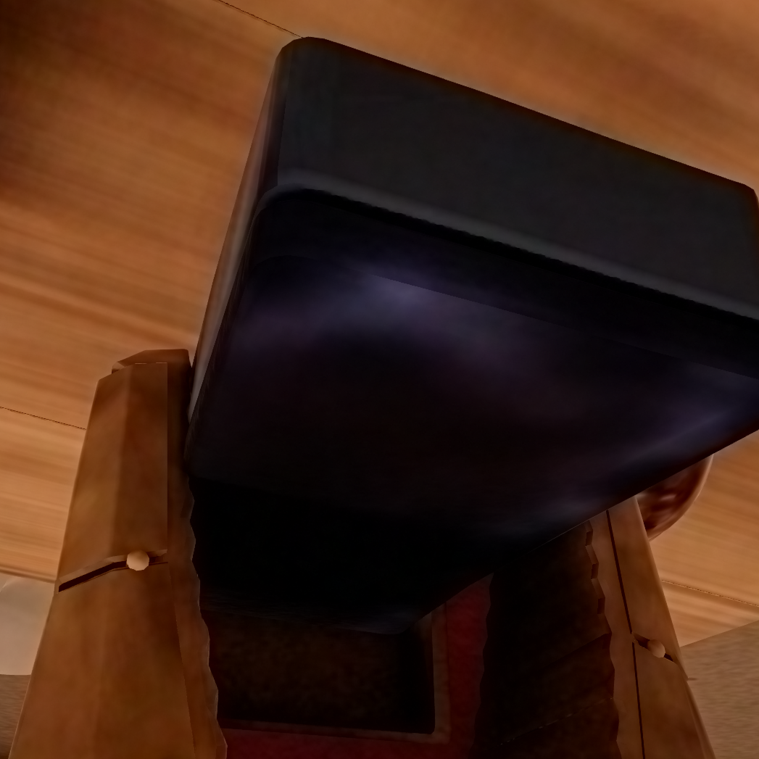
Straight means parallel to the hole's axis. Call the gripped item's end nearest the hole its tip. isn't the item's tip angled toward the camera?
no
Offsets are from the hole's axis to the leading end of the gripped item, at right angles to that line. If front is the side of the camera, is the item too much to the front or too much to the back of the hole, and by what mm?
Too much to the back, 15.7 mm.
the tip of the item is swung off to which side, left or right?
left
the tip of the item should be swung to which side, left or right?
right
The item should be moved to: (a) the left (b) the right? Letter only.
b
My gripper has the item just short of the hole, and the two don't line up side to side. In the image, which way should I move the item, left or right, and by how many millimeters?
Right, 10.7 mm
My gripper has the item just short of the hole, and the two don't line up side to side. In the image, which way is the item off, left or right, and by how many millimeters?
Left, 10.7 mm
